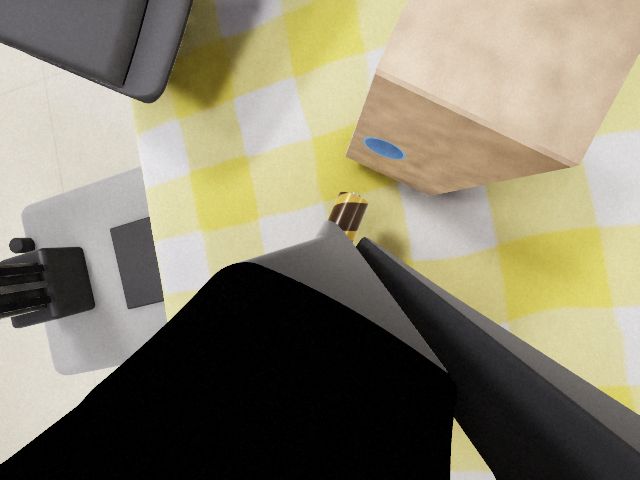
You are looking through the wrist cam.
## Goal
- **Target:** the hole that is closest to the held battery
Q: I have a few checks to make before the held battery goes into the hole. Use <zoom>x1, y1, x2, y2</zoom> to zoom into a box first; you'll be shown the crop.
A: <zoom>290, 90, 450, 250</zoom>
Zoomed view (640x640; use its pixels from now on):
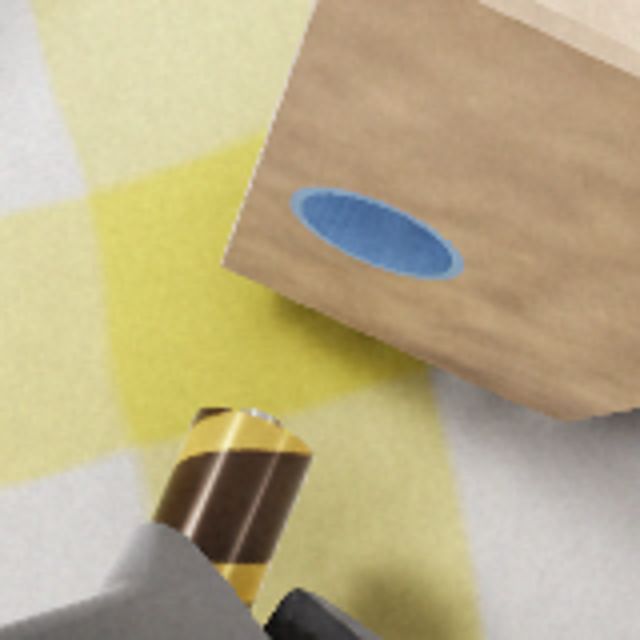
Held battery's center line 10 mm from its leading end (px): (215, 530)
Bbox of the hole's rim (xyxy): [300, 193, 452, 274]
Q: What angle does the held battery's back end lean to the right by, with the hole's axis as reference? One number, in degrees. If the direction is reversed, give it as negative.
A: 2
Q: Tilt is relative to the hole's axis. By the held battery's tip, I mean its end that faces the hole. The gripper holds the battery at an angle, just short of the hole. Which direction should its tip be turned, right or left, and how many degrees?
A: Right, 2 degrees
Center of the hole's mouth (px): (375, 235)
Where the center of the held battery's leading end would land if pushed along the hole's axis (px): (336, 255)
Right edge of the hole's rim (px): (450, 268)
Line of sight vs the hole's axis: 72°
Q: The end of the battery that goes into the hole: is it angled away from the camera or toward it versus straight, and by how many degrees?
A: Away from the camera, 9°
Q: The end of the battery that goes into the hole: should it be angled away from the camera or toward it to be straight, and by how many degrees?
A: Toward the camera, 9°
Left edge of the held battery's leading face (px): (205, 396)
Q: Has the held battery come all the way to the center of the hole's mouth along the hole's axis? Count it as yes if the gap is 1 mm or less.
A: No
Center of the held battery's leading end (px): (261, 418)
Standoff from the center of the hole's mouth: 14.3 mm
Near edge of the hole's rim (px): (388, 209)
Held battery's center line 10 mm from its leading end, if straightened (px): (209, 529)
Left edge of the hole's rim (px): (300, 203)
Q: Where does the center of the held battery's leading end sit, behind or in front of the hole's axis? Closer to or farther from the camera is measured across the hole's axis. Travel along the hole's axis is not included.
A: Behind
